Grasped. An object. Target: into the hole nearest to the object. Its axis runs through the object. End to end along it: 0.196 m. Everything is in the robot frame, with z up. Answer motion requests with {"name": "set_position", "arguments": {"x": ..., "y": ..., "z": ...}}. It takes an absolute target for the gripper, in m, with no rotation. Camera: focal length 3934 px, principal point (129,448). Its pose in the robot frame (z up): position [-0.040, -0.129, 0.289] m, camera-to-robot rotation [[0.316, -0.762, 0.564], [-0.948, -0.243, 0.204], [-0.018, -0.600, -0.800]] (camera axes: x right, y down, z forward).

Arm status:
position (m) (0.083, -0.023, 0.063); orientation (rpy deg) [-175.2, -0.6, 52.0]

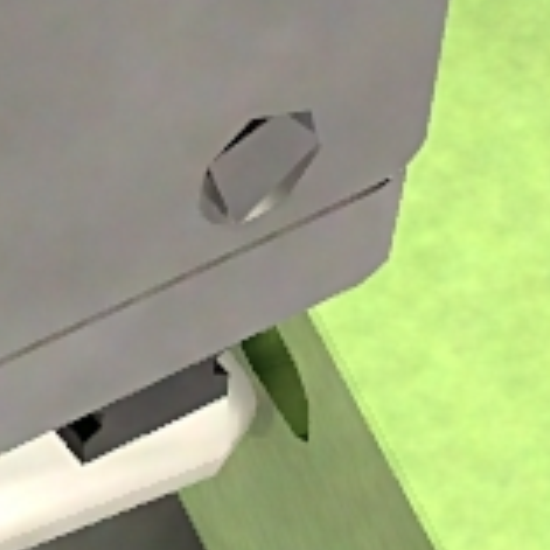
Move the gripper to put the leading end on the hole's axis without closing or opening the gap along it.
{"name": "set_position", "arguments": {"x": 0.083, "y": -0.023, "z": 0.065}}
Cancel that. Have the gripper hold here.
{"name": "set_position", "arguments": {"x": 0.083, "y": -0.023, "z": 0.063}}
